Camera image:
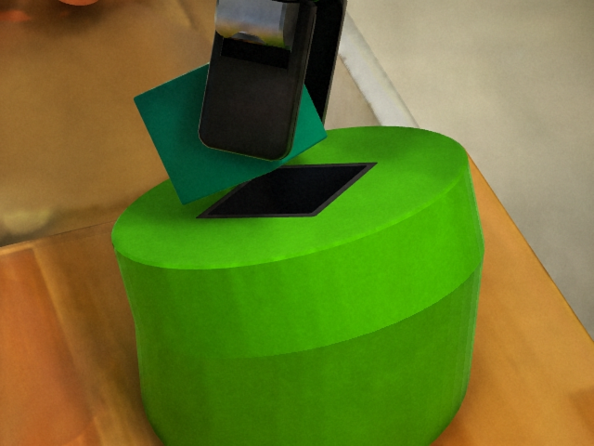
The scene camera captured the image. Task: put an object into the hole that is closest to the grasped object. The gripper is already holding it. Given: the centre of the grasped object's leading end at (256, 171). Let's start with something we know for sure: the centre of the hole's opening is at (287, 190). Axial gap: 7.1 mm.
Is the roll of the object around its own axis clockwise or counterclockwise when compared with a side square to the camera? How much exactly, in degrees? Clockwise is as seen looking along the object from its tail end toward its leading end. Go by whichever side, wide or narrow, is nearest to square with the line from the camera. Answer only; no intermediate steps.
Clockwise, 35°
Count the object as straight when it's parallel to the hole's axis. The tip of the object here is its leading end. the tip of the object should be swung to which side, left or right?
left
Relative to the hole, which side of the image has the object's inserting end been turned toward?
Right
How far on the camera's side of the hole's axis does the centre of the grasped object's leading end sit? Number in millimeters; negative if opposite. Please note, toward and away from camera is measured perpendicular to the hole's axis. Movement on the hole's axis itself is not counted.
+1
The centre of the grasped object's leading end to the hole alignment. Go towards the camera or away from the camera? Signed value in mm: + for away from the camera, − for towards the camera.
+1
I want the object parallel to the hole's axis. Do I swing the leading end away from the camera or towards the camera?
Away
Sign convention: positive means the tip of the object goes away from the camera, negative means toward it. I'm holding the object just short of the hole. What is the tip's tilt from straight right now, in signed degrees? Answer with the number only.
-13
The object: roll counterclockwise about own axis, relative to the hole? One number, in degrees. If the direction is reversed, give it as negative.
+2
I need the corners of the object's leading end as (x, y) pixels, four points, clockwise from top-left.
(181, 206), (240, 171), (329, 136), (272, 171)
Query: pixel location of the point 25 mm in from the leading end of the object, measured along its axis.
(213, 78)
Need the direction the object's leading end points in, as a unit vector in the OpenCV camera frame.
[0.41, 0.90, 0.12]
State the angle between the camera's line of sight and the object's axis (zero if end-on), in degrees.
85°
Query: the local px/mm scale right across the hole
4.0
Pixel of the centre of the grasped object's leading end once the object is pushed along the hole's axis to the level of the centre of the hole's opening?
(262, 197)
